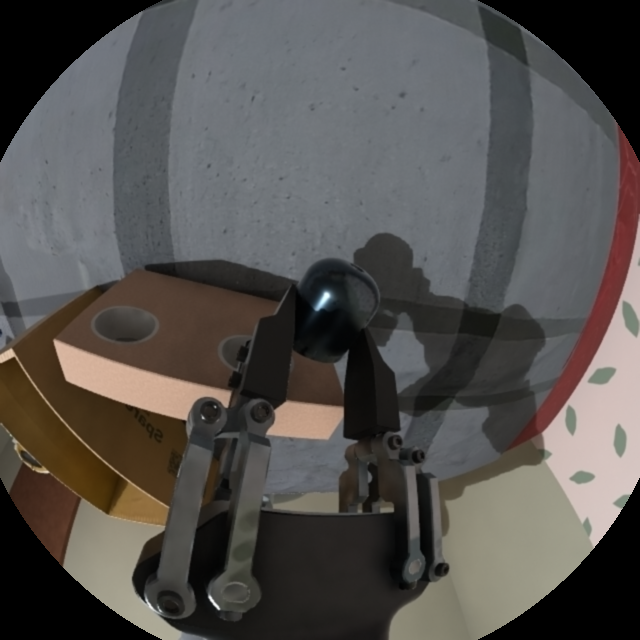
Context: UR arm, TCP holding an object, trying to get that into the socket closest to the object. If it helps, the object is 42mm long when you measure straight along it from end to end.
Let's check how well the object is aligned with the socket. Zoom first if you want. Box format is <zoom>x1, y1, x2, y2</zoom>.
<zoom>160, 220, 440, 500</zoom>
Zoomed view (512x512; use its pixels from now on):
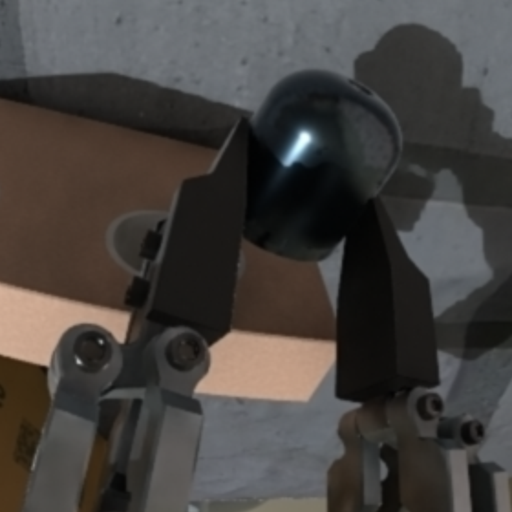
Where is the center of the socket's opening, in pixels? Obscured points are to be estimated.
[176, 247]
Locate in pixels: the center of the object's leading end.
[274, 217]
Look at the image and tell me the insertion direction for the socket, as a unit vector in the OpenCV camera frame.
[-0.34, 0.84, 0.42]
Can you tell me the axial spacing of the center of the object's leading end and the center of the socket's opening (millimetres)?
21.7
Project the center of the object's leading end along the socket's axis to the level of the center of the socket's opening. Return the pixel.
[250, 276]
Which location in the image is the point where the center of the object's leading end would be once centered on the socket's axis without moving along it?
[193, 185]
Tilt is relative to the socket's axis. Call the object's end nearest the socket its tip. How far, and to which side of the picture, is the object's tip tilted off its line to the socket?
10° to the left
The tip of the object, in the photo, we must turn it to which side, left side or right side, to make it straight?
right
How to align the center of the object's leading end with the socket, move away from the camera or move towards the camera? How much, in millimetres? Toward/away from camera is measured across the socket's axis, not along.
2.0 mm away
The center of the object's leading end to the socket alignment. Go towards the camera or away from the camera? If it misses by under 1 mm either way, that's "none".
away
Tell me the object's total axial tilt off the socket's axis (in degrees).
10
